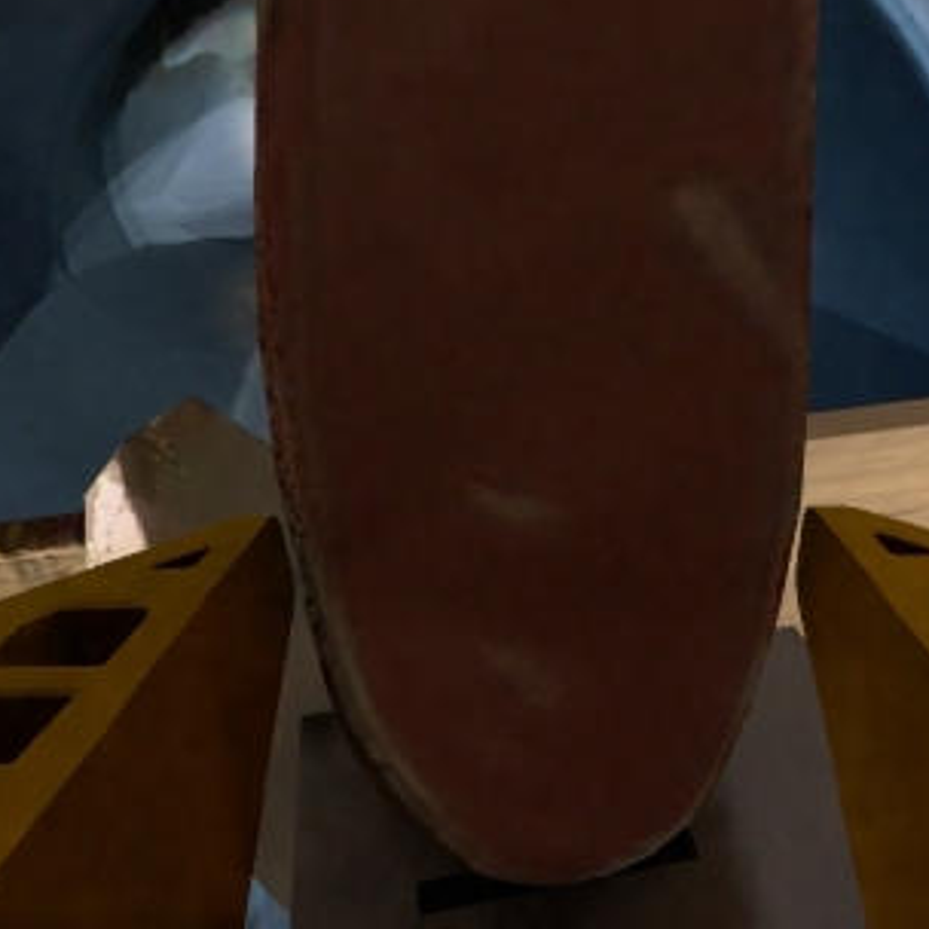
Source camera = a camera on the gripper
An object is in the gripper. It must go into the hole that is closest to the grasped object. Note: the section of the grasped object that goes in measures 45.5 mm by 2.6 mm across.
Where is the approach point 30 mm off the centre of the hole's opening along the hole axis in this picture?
[563, 752]
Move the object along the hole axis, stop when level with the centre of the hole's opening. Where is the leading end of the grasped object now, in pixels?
[538, 880]
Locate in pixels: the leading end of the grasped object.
[538, 875]
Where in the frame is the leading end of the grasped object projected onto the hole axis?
[559, 864]
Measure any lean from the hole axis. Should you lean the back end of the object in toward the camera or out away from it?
away
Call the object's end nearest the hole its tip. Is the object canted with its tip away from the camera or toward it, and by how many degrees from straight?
Tip away from the camera, 4.0°
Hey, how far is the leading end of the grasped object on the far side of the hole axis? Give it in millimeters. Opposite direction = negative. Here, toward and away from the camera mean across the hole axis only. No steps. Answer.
-1.9
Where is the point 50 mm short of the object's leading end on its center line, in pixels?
[540, 684]
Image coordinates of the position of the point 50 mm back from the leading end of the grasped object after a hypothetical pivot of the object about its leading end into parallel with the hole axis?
[543, 661]
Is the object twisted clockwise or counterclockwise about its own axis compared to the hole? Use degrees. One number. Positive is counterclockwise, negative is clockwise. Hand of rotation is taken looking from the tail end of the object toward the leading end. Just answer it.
-11.8
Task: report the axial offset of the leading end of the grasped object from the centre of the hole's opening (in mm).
1.5 mm
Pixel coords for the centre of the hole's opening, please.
[558, 870]
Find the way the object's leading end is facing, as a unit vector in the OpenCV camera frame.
[0.02, 0.88, 0.48]
